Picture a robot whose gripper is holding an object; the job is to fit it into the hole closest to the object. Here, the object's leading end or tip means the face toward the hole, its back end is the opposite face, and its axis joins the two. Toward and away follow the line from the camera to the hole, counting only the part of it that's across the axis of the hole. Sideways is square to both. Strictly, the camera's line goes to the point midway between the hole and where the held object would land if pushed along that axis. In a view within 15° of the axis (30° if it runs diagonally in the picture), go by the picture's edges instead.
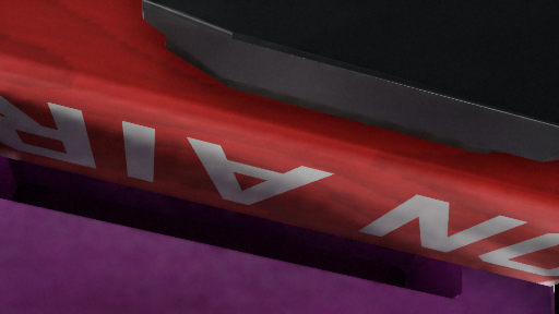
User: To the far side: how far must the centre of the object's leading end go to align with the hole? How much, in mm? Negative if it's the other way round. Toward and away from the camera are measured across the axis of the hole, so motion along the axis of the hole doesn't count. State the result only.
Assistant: 1
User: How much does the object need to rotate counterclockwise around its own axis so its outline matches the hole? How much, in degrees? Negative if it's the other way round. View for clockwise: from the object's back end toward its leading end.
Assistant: 0
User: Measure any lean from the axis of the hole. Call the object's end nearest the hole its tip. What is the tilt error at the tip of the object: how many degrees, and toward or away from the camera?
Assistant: 9° away from the camera
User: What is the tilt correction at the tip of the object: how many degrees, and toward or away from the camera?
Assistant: 9° toward the camera
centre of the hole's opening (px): (234, 209)
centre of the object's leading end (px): (291, 180)
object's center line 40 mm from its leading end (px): (421, 17)
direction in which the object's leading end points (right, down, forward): [-0.20, 0.31, 0.93]
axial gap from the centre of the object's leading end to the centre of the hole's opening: 17 mm
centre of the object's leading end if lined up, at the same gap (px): (255, 158)
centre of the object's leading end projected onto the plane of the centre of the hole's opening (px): (264, 228)
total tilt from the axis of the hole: 10°
